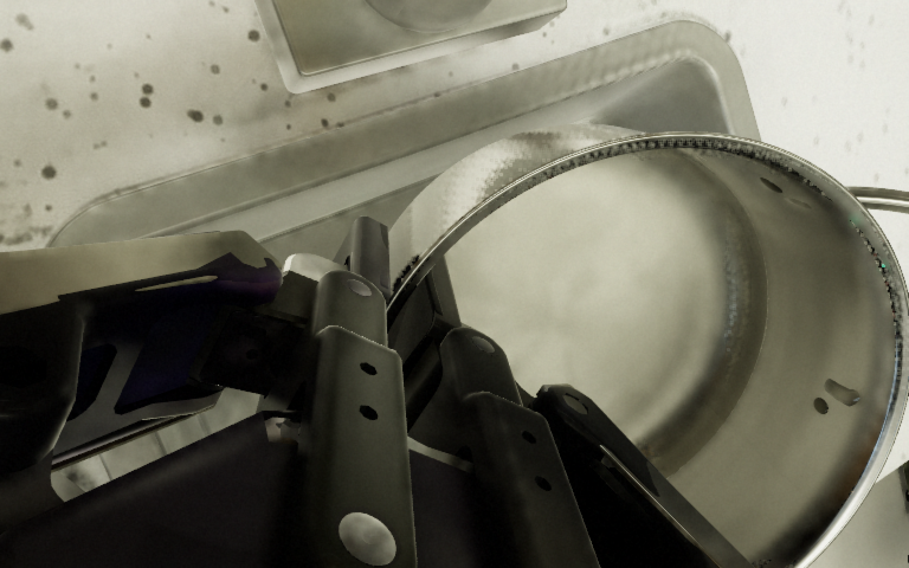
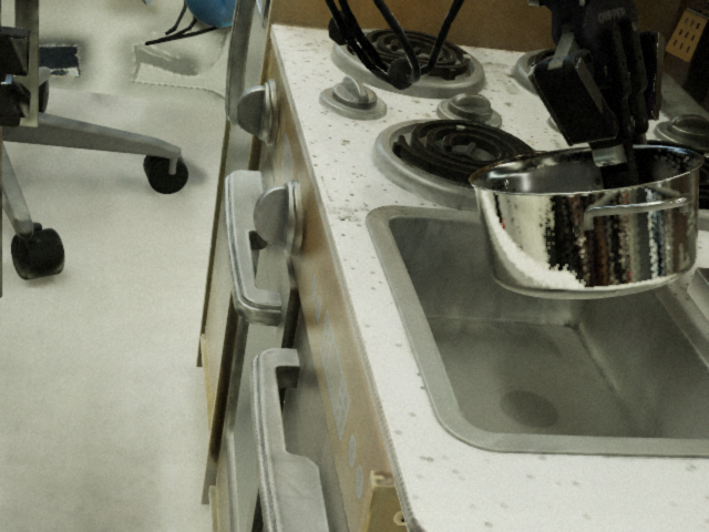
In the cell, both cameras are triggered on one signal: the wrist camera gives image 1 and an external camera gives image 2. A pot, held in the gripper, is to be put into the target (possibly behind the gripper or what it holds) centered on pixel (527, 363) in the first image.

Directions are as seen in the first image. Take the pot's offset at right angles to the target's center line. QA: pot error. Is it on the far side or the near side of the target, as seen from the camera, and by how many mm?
Near side, 10.1 mm
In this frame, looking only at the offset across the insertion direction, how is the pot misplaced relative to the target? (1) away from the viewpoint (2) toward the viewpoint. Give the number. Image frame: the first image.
2
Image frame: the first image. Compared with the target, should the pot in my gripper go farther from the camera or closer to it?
It should go farther from the camera.
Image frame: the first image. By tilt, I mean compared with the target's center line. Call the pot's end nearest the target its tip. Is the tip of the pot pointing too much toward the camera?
No
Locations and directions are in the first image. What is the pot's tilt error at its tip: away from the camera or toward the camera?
The tip is off by 7° away from the camera.
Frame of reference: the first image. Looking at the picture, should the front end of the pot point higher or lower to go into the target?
lower
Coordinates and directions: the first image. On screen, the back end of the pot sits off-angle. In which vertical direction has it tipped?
Down
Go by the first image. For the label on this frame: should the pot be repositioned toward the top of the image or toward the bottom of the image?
Bottom
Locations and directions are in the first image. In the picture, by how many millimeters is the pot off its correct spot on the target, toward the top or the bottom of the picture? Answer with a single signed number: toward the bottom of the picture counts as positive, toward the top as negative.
-14.3 mm
